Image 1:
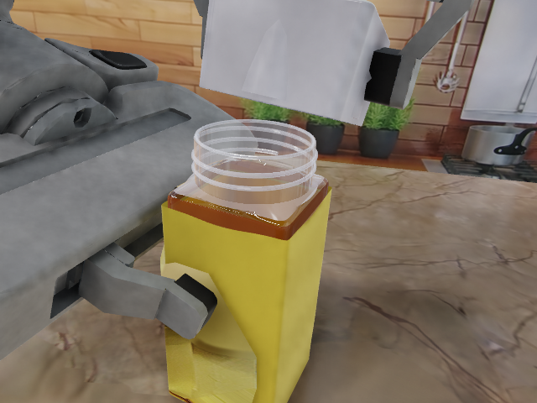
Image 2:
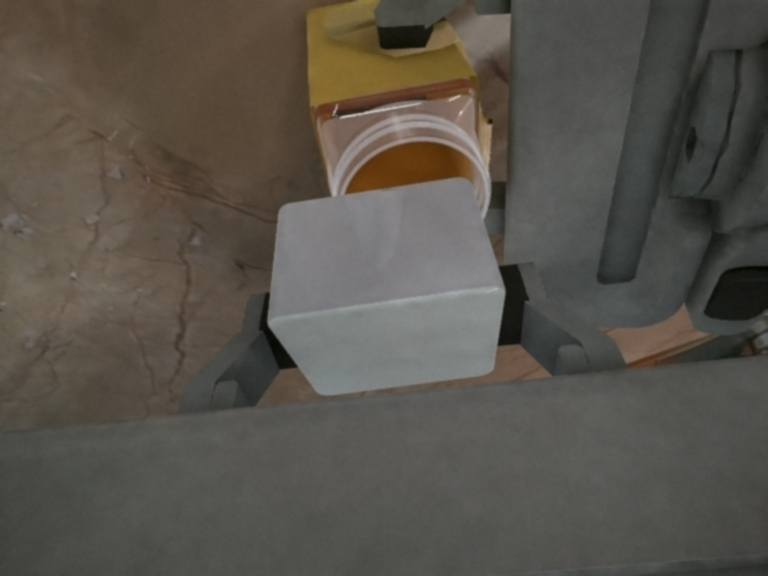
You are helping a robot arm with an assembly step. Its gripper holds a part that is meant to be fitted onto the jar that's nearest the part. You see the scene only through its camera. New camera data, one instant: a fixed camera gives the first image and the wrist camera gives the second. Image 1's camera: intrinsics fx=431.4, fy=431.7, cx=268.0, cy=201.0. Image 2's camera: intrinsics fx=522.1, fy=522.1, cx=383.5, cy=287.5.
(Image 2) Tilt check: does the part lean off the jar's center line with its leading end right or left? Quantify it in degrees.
Right, 5°
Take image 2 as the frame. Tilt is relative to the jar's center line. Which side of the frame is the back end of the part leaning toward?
Left
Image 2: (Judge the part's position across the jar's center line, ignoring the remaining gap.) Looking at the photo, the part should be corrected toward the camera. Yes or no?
Yes
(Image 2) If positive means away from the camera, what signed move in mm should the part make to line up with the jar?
-2 mm
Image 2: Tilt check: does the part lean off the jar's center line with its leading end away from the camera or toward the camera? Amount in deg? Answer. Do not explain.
Toward, 16°
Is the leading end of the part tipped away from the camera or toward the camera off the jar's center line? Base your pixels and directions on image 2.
Toward
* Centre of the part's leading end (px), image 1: (287, 108)
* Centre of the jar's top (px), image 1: (255, 135)
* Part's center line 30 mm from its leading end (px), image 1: (306, 26)
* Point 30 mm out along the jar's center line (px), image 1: (259, 56)
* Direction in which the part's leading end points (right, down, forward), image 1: [-0.23, 0.95, 0.21]
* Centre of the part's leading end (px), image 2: (384, 245)
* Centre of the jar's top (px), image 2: (414, 208)
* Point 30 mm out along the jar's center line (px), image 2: (432, 271)
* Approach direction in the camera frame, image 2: [-0.12, -0.68, 0.73]
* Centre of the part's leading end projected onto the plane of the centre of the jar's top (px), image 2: (379, 222)
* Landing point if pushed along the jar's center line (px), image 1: (284, 139)
